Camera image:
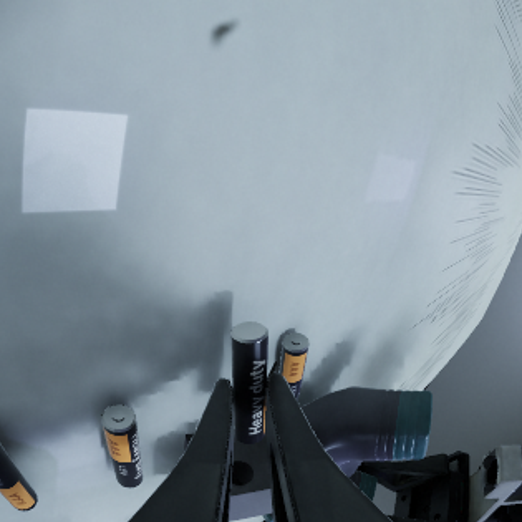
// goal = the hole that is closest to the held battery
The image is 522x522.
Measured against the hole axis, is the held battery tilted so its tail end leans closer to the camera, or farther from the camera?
Farther
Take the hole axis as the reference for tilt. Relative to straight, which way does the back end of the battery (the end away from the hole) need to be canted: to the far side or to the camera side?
Camera side
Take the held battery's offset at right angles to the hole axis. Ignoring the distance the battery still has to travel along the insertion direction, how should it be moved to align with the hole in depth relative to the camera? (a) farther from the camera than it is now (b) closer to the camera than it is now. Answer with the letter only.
b
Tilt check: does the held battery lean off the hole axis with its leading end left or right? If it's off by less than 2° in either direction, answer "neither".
Right
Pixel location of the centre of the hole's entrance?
[239, 473]
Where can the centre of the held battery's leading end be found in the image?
[249, 435]
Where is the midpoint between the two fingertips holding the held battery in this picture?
[249, 388]
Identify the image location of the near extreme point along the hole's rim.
[234, 484]
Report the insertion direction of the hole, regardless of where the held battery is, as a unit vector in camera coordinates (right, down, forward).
[-0.13, 0.92, 0.37]
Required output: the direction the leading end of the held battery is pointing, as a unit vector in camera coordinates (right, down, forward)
[0.04, 0.97, 0.26]
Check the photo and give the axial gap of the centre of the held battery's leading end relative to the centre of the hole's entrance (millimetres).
19.4 mm
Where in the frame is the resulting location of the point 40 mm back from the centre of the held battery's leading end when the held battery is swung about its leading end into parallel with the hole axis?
[275, 355]
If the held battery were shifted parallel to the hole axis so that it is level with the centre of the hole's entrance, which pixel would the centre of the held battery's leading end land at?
[240, 461]
